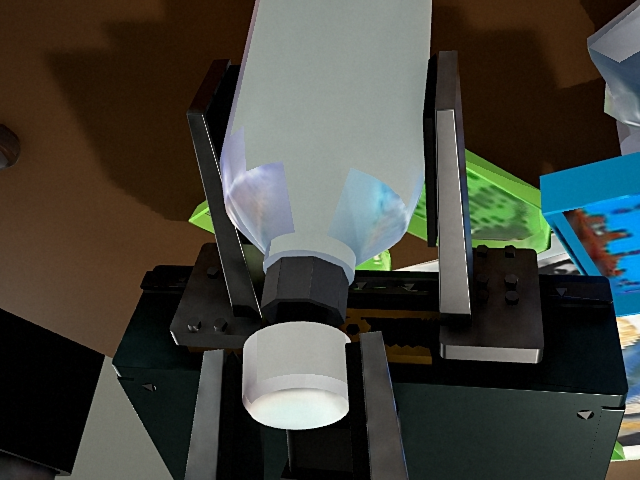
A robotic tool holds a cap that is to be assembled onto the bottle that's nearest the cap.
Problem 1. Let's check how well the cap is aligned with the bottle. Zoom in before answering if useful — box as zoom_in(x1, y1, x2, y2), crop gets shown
zoom_in(170, 230, 370, 430)
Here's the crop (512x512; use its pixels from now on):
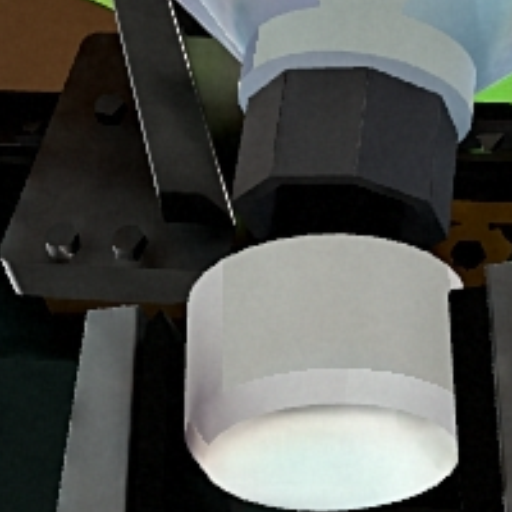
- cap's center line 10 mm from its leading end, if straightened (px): [310, 428]
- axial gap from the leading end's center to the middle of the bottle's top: 0.52 cm
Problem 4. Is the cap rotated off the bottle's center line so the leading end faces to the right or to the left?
left
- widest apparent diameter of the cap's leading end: 277 px
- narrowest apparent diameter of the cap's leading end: 135 px
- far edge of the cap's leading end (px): [321, 369]
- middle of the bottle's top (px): [339, 221]
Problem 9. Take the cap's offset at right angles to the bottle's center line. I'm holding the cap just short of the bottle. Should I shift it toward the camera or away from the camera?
I should shift it toward the camera.
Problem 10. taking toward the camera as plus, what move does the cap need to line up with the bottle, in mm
+4.8 mm
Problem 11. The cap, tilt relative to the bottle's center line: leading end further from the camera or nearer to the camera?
further
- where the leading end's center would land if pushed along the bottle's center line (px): [335, 245]
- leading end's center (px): [327, 306]
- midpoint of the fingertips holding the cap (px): [340, 368]
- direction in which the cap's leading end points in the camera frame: [-0.04, -0.79, 0.61]
